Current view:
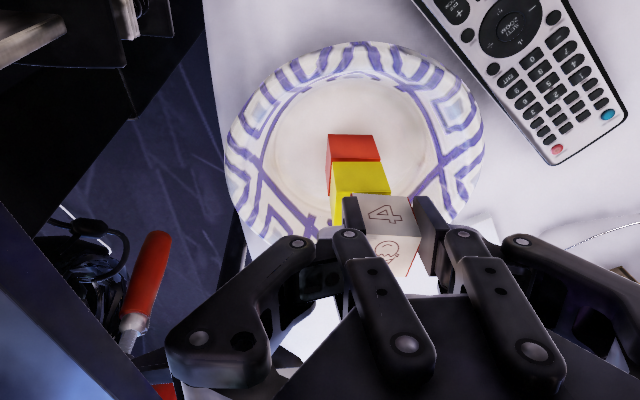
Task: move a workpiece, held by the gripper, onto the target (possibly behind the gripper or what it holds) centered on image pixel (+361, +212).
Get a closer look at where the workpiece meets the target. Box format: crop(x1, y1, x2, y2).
crop(300, 110, 450, 260)
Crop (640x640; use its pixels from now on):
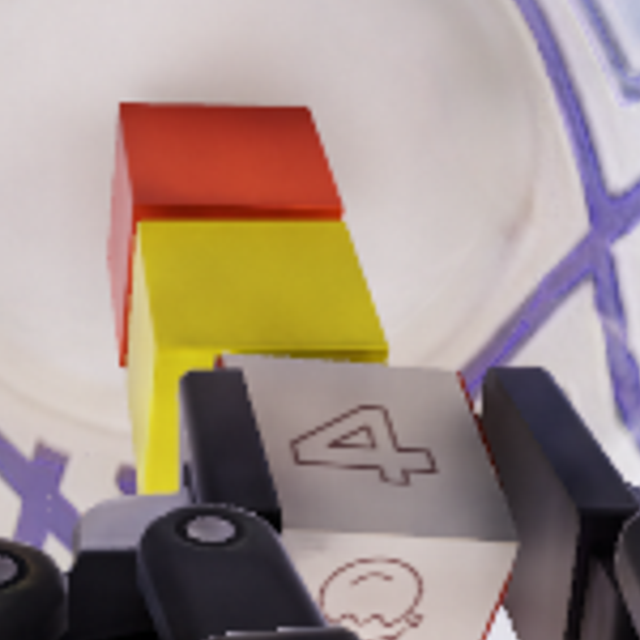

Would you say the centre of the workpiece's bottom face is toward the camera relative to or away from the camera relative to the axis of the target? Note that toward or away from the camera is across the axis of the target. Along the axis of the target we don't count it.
Toward

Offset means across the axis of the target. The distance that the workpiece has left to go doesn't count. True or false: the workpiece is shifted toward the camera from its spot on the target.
True

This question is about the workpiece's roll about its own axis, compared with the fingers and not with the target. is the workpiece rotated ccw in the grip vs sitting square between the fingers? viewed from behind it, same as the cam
no

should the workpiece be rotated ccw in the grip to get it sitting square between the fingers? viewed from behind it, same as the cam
yes

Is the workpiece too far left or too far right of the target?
right

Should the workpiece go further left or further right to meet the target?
left

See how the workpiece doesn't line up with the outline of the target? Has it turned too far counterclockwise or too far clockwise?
clockwise

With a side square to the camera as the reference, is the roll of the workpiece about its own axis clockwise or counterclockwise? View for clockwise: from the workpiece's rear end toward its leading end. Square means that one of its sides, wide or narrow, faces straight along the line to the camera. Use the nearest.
Clockwise
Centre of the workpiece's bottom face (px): (313, 449)
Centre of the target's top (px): (262, 439)
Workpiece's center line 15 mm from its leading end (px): (334, 535)
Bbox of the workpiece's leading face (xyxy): [175, 350, 460, 537]
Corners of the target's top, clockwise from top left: (155, 350), (392, 348), (358, 518), (142, 522)
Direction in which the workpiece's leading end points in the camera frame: [-0.04, -0.63, 0.78]
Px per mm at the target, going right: 7.9
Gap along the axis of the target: 8 mm
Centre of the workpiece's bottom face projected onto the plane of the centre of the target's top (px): (302, 408)
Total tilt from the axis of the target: 0.9 degrees
